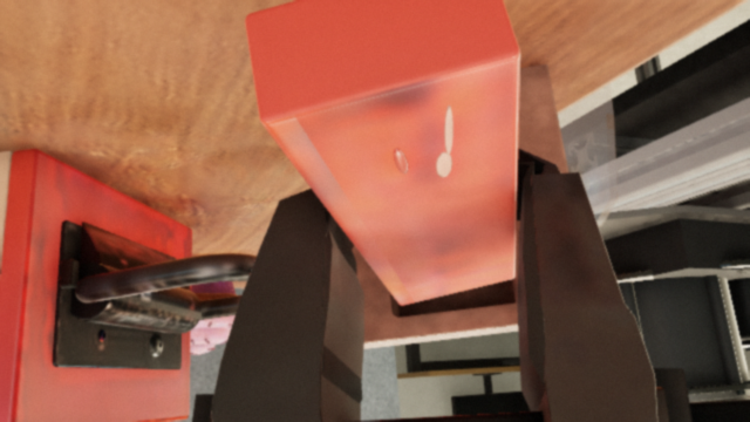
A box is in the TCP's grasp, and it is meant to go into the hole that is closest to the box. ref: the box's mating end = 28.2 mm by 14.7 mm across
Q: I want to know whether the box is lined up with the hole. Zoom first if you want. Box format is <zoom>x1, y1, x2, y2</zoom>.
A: <zoom>300, 0, 650, 350</zoom>
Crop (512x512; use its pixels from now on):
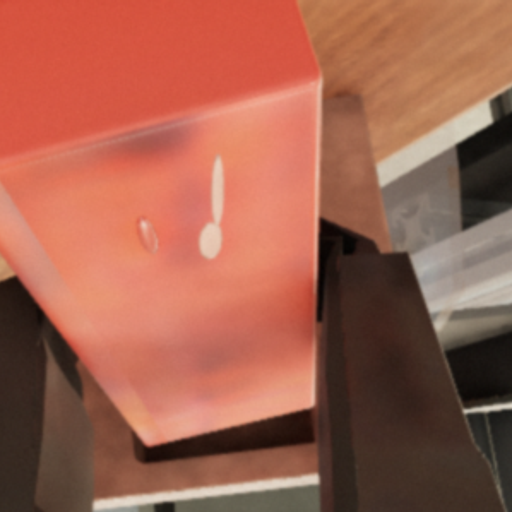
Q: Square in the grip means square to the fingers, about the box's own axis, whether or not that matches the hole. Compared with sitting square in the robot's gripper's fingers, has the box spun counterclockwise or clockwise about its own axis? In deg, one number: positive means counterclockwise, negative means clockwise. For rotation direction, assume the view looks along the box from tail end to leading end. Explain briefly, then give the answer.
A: Across its leading end, its midline runs from x=135, y=405 to x=303, y=365
Square in the fingers, that would run from x=134, y=393 to x=306, y=378
So it's rolled about 9° counterclockwise
Answer: +9
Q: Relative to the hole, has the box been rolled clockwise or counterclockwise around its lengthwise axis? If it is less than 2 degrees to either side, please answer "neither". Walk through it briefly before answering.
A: Across its leading end, its midline runs from x=135, y=405 to x=303, y=365
Matched to the hole, that would run from x=134, y=397 to x=305, y=374
So it's rolled about 6° counterclockwise
Answer: Counterclockwise
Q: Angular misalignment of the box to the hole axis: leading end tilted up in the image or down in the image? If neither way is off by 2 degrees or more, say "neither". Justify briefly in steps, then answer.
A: Leading end at x=219, y=385
50 mm back along its center line: x=194, y=271
If it were straight, that would be at x=202, y=310
The difference has a component of 39.9 px up in the image
At about 8.61 px/mm, that's 39.9 / 8.61 = 4.6 mm
Its tail end leans asin(4.6 / 50) = 5° that way, so its leading end points down in the image
Answer: Down
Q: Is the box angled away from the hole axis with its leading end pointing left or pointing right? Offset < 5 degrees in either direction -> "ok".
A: ok
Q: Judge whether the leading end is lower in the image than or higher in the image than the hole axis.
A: Higher
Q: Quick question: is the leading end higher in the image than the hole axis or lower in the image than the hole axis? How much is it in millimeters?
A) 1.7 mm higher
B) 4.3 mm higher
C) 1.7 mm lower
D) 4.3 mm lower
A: A
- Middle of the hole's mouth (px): x=221, y=401
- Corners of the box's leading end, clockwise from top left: x=126, y=364, x=291, y=324, x=315, y=408, x=145, y=448
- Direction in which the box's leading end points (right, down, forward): [0.16, 0.33, 0.93]
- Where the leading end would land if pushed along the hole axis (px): x=220, y=390
